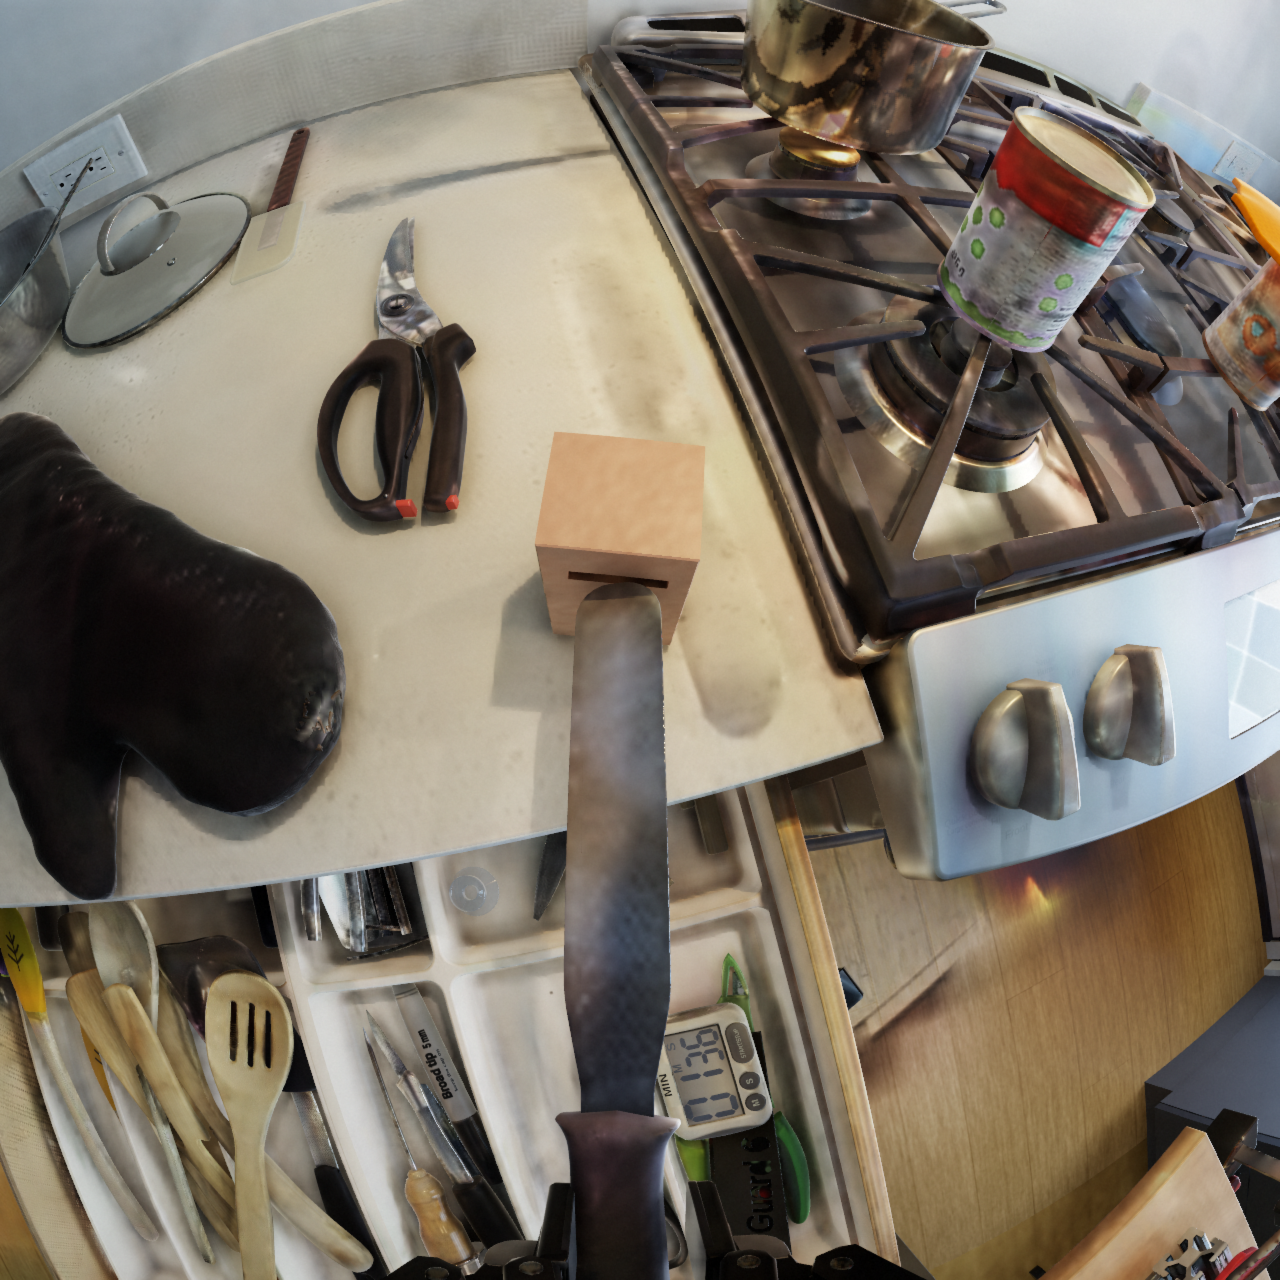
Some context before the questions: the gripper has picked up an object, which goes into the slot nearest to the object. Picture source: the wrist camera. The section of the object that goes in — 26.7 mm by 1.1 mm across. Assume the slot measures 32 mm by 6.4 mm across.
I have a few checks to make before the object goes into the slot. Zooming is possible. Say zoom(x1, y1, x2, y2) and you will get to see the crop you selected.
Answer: zoom(450, 490, 870, 910)
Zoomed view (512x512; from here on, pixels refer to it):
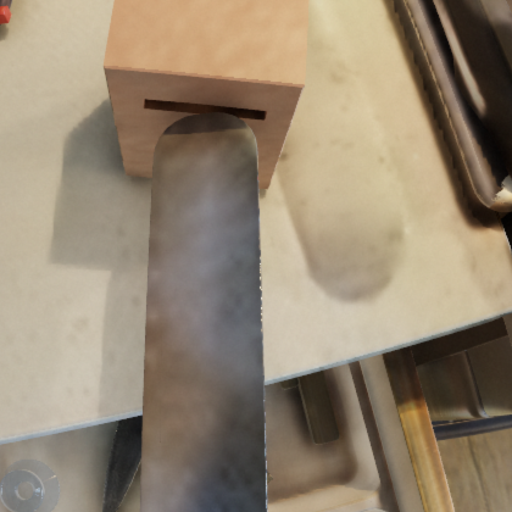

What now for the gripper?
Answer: Tilt the object's back end 5.2° to the left and 7.7° away from the viewer, pivoting on its leading end. Turn it 14.6° clockwise, as seen from its back end. Then slide it straight in.

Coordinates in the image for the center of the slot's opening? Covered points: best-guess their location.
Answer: (204, 109)

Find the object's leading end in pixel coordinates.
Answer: (204, 114)

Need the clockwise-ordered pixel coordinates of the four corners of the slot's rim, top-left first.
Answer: (141, 98), (267, 110), (265, 120), (142, 108)

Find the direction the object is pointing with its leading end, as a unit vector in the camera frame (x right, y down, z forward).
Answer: [-0.02, -0.90, 0.43]

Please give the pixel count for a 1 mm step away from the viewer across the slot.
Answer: 1.6

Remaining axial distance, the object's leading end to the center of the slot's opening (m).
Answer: 0.0015 m

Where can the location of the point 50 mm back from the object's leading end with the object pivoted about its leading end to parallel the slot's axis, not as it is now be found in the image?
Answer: (184, 308)

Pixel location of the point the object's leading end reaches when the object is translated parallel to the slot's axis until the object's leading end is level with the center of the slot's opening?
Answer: (204, 108)

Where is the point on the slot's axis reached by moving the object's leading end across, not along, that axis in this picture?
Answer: (203, 114)

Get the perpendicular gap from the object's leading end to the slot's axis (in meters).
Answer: 0.0005 m
